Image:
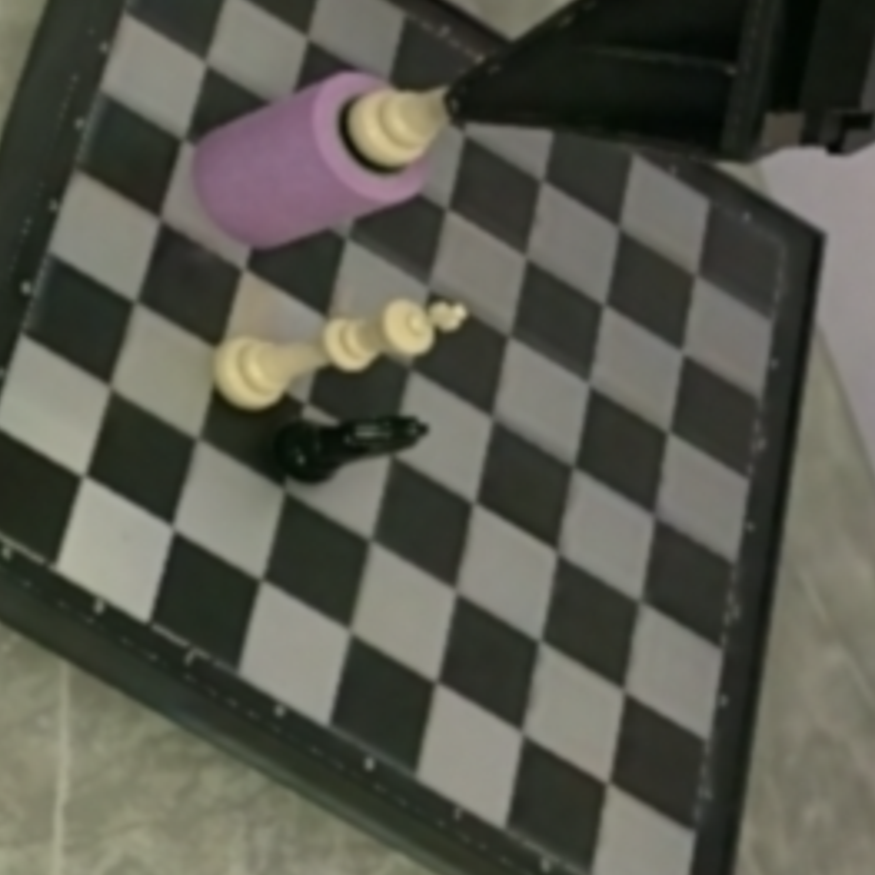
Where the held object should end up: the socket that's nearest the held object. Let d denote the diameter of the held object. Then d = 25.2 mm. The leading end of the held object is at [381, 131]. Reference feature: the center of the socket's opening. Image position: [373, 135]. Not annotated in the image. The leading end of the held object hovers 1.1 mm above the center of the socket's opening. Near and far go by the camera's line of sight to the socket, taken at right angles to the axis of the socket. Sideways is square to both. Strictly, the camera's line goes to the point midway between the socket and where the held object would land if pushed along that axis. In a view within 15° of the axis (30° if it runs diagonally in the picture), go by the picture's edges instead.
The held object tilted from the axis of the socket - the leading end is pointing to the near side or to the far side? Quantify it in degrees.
Far side, 3.1°

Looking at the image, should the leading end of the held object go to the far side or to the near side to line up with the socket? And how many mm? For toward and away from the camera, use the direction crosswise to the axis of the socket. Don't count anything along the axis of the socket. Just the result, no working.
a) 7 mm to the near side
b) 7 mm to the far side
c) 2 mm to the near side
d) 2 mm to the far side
c

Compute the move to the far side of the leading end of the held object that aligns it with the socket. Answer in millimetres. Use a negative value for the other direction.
-2
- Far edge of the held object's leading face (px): [409, 119]
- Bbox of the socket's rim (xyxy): [338, 98, 407, 173]
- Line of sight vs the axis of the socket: 58.5°
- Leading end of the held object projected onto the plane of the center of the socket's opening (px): [377, 132]
